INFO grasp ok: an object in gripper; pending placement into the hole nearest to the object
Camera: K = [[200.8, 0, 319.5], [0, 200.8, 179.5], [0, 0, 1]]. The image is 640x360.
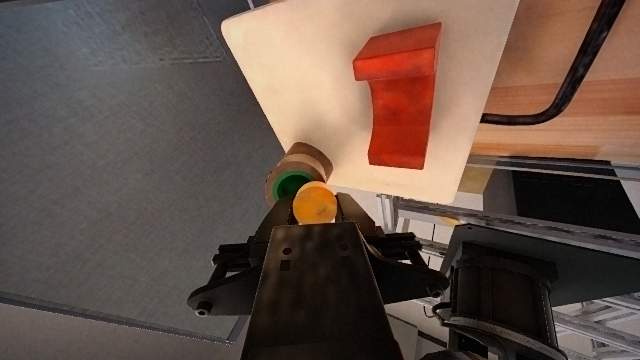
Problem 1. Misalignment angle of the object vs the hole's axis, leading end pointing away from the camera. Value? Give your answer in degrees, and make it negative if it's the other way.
+10
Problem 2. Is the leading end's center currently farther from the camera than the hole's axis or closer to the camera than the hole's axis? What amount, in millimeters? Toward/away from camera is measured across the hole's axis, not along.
1 mm farther
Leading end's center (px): [315, 198]
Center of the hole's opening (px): [296, 191]
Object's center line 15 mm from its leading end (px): [315, 203]
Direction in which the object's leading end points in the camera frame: [-0.03, -0.12, 0.99]
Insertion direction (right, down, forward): [-0.01, -0.30, 0.95]
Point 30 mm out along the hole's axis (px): [290, 209]
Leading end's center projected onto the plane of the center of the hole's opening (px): [315, 195]
